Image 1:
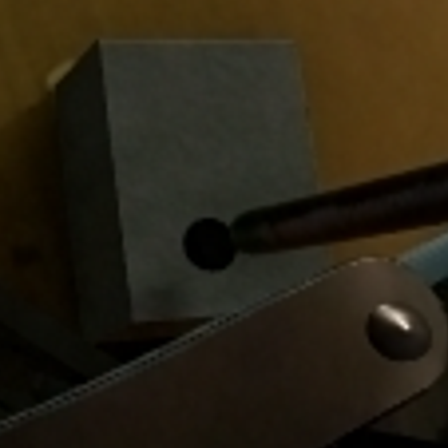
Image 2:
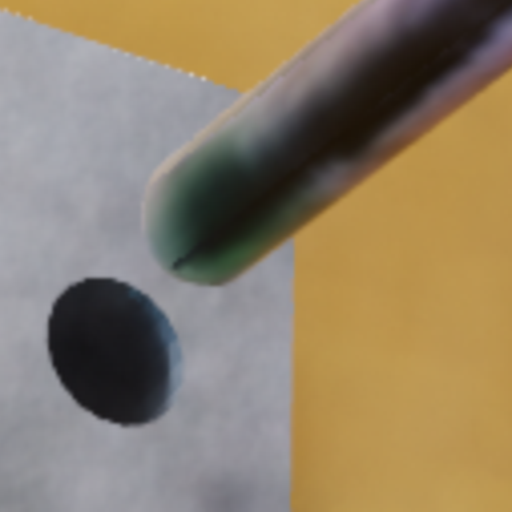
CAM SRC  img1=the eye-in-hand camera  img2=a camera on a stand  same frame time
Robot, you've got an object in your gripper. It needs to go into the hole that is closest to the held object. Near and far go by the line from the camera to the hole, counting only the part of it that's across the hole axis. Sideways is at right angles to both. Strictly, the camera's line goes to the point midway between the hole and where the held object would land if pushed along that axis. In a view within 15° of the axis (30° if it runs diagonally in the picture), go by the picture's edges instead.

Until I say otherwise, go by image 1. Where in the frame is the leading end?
(248, 233)

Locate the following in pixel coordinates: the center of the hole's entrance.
(210, 244)

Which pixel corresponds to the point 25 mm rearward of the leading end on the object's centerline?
(309, 222)

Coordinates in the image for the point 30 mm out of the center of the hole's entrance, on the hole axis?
(274, 211)

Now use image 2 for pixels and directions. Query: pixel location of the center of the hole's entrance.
(115, 350)

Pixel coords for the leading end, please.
(181, 235)

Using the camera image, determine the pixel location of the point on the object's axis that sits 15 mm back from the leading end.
(312, 132)

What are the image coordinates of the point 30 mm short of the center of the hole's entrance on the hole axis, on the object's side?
(329, 132)

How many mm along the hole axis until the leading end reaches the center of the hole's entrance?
9.7 mm

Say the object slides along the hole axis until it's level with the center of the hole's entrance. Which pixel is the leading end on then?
(118, 302)

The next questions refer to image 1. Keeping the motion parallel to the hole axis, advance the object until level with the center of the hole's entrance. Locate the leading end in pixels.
(228, 243)

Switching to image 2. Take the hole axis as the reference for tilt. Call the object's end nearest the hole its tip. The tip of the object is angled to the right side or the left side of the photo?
It is angled to the left side.

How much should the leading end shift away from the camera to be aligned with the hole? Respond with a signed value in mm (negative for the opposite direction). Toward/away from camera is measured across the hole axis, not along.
-3.1

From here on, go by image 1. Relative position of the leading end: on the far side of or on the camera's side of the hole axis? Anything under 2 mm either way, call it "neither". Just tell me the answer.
far side
